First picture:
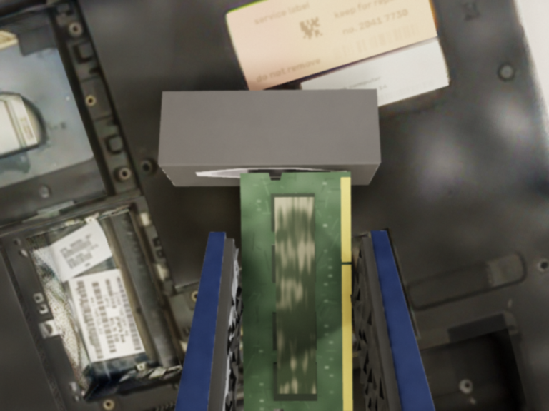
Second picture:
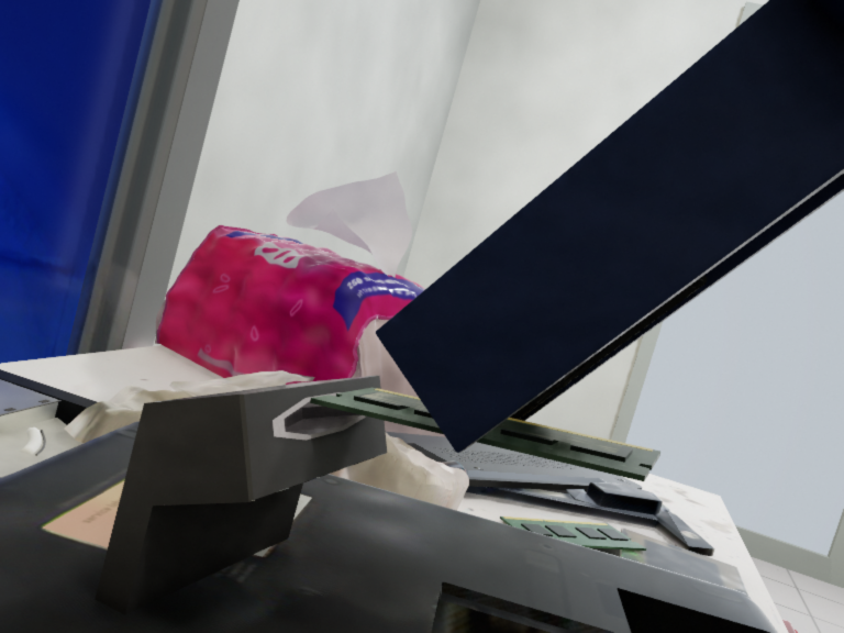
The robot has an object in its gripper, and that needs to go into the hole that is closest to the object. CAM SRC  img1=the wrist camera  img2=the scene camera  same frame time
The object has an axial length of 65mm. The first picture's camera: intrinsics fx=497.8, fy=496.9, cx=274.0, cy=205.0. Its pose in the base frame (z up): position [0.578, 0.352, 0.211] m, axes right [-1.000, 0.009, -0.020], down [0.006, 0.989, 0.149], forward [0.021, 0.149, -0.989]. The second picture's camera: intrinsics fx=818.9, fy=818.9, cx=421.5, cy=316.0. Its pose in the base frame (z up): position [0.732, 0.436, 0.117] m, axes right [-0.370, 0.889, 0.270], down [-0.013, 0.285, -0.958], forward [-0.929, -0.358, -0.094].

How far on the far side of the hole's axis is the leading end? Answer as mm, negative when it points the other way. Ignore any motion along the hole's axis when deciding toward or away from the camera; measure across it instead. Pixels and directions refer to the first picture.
-3.5

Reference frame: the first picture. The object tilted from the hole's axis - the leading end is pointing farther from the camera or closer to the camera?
Closer

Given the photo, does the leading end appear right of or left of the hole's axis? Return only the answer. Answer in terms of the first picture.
Right

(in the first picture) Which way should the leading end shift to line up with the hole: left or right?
Left
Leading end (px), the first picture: [295, 172]
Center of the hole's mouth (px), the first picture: [271, 172]
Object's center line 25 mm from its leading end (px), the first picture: [296, 266]
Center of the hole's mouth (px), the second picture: [326, 414]
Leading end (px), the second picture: [343, 394]
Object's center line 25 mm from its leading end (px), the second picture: [452, 419]
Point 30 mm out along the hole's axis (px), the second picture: [462, 403]
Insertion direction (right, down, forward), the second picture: [-0.92, 0.11, 0.37]
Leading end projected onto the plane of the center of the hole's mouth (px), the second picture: [339, 395]
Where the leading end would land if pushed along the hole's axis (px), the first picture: [295, 168]
